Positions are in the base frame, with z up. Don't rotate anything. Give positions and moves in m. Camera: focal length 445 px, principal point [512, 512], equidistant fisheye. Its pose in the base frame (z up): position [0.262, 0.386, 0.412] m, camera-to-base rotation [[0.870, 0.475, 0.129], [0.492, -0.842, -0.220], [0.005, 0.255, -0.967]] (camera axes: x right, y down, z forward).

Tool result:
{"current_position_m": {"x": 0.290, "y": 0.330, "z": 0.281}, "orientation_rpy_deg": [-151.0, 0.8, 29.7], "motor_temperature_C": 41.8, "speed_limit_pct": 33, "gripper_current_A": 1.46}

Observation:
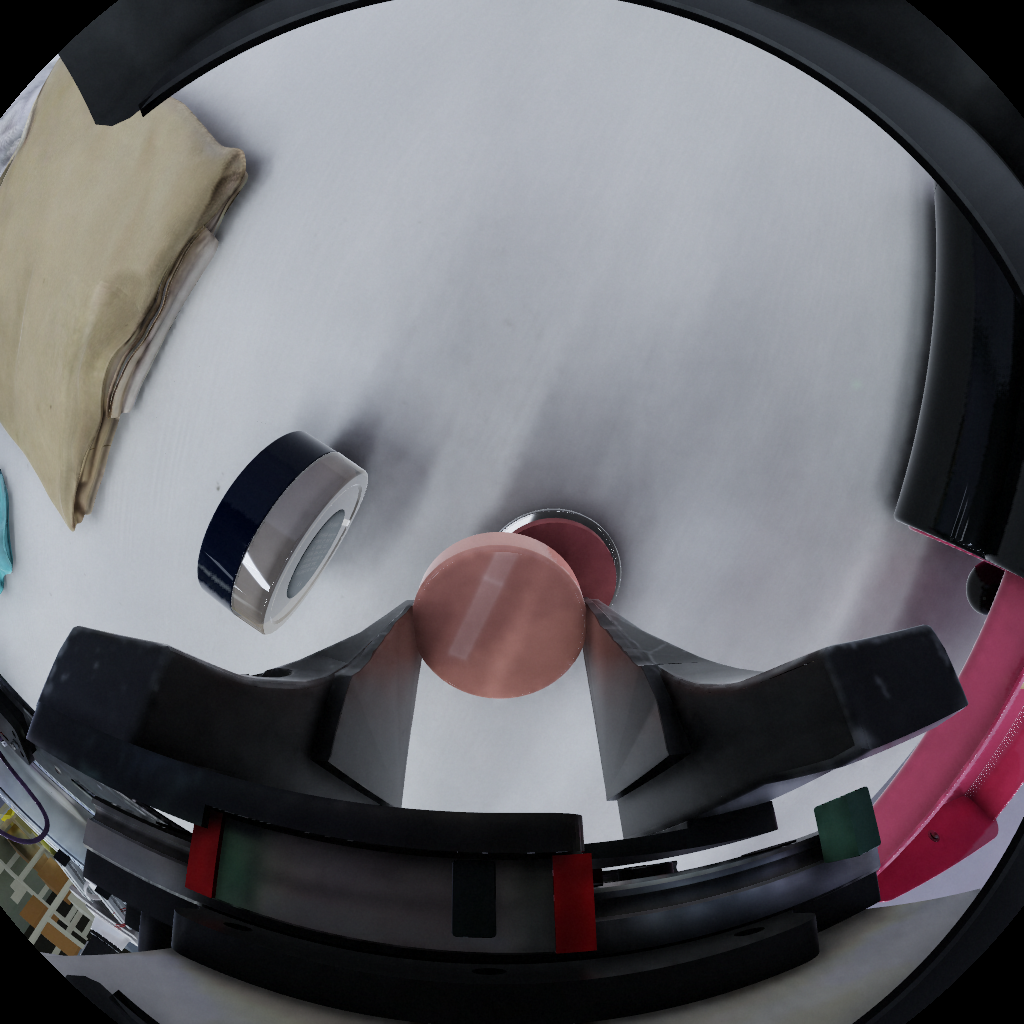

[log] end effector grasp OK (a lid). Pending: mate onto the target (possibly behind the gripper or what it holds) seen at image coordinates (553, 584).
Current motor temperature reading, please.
41.8 C
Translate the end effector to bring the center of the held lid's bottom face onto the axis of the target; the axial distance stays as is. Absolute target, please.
{"x": 0.306, "y": 0.341, "z": 0.281}
